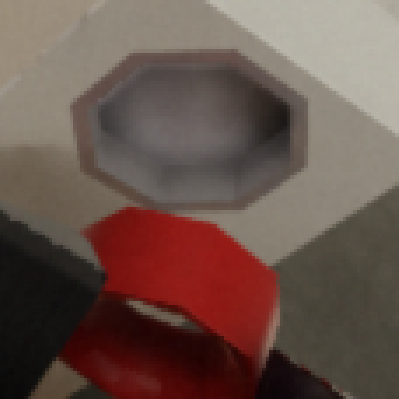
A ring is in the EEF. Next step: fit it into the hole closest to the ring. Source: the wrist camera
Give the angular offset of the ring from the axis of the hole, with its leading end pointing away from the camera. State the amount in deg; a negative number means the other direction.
-4
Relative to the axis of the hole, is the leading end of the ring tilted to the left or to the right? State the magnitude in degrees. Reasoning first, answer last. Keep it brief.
Leading end at [179, 276]
10 mm back along its center line: [159, 329]
If it were straight, that would be at [177, 330]
The difference has a component of 18.0 px to the left
At about 6.67 px/mm, that's 18.0 / 6.67 = 2.7 mm
Its back end leans asin(2.7 / 10) = 16° that way, so its leading end points to the right
=> 16 degrees right
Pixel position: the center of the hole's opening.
[191, 136]
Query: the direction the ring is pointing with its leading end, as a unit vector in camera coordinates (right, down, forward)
[0.29, -0.70, 0.65]
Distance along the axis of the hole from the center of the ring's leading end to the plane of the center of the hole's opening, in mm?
27.8 mm
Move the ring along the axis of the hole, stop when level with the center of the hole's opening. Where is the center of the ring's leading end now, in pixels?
[184, 145]
